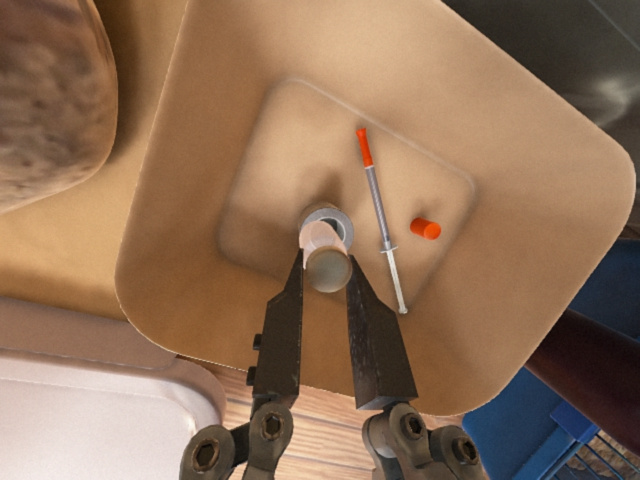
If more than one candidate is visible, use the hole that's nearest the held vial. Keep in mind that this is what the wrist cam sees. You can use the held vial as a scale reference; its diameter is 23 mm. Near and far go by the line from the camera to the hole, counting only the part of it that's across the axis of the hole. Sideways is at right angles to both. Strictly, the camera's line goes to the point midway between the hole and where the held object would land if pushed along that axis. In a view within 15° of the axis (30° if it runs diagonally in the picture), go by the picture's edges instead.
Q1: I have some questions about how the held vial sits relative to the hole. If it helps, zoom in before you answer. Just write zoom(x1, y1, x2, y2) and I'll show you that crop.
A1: zoom(260, 170, 390, 300)
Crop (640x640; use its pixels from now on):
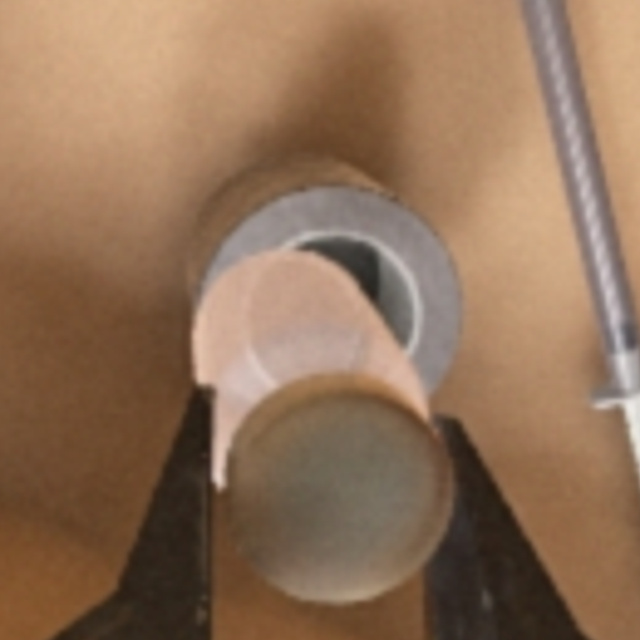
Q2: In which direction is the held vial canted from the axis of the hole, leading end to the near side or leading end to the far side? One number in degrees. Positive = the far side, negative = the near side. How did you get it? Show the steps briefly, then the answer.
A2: If it were straight, the held vial would be seen about 17° from end-on
It's seen about 17° from end-on
Its rear end leans 17 - 17 = 0°
Answer: 0
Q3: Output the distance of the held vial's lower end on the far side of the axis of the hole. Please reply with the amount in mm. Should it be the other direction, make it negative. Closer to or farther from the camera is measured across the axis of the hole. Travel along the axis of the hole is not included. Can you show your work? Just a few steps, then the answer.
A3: Leading end at (282,334), hole at (331,320)
Gap along the axis ≈ 26.0 mm
Pushed straight in, it lands at (263,288)
Its miss has a component of 59.6 px to the near side
Scale that way ≈ 6.29 px/mm
Offset = 59.6 / 6.29 = 9.5 mm
Answer: -9.5
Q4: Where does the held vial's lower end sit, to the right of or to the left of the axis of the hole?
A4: Left
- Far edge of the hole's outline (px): (367,390)
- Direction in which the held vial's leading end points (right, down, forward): [-0.11, -0.29, 0.95]
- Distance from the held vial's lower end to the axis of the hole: 11.8 mm
